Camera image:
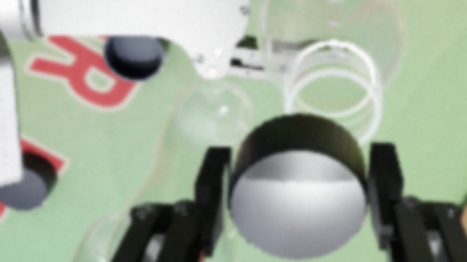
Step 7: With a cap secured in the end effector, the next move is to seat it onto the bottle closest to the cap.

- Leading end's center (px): (300, 169)
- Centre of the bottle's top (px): (333, 114)
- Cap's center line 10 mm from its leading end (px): (299, 189)
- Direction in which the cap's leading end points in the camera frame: [-0.03, -0.37, 0.93]
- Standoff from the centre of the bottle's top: 24 mm
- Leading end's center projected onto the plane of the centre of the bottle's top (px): (302, 127)
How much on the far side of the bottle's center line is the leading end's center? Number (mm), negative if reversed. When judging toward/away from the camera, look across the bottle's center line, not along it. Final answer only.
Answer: +5
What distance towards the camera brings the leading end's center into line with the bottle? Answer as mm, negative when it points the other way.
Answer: +5
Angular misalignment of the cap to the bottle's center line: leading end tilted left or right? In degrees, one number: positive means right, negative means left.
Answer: 0
